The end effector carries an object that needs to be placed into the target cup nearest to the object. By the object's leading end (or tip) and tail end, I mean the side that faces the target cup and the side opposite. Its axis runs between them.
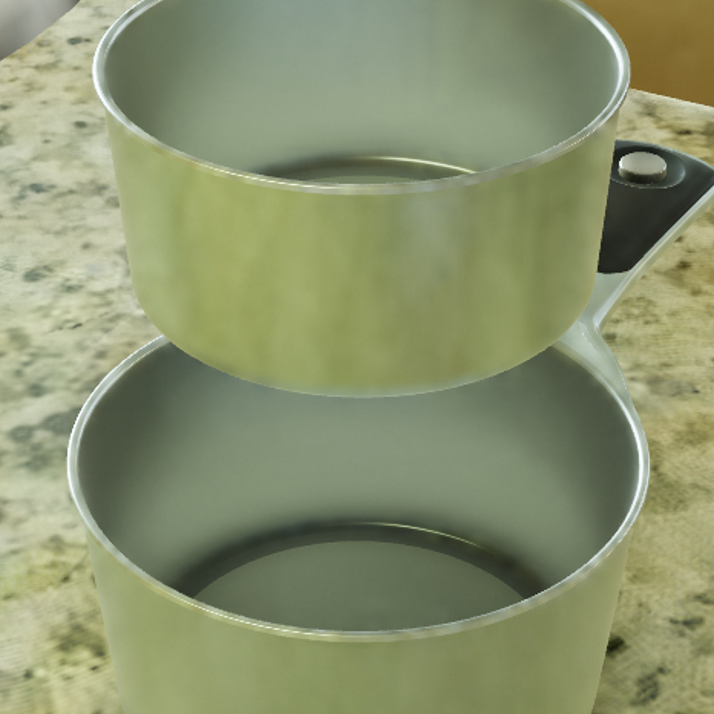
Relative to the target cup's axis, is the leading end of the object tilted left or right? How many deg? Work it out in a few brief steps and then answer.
Leading end at (364, 274)
30 mm back along its center line: (363, 85)
If it were straight, that would be at (365, 86)
The difference has a component of 2.8 px left
At about 7.34 px/mm, that's 2.8 / 7.34 = 0.4 mm
Its tail end leans asin(0.4 / 30) = 1° that way, so its leading end points right
Answer: Right, 1 degree

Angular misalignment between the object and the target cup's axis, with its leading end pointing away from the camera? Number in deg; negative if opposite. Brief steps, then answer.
Leading end at (364, 274)
30 mm back along its center line: (363, 85)
If it were straight, that would be at (365, 86)
The difference has a component of 0.9 px away from the camera
At about 3.39 px/mm, that's 0.9 / 3.39 = 0.3 mm
Its tail end leans asin(0.3 / 30) = 1° that way, so its leading end points toward the camera
Answer: -1

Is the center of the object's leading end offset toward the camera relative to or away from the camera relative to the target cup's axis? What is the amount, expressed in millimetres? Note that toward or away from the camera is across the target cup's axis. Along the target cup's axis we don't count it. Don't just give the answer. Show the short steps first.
Leading end at (364, 274), target cup at (360, 445)
Gap along the axis ≈ 26.6 mm
Pushed straight in, it lands at (363, 423)
Its miss has a component of 21.9 px away from the camera
Scale that way ≈ 3.91 px/mm
Offset = 21.9 / 3.91 = 5.6 mm
Answer: Away, 5.6 mm
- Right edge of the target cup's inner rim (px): (640, 447)
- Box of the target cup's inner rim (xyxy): [77, 295, 639, 627]
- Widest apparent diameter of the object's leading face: 458 px
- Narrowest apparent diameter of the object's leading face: 239 px
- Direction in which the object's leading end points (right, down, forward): [-0.02, 0.81, 0.59]
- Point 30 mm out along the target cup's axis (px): (361, 274)
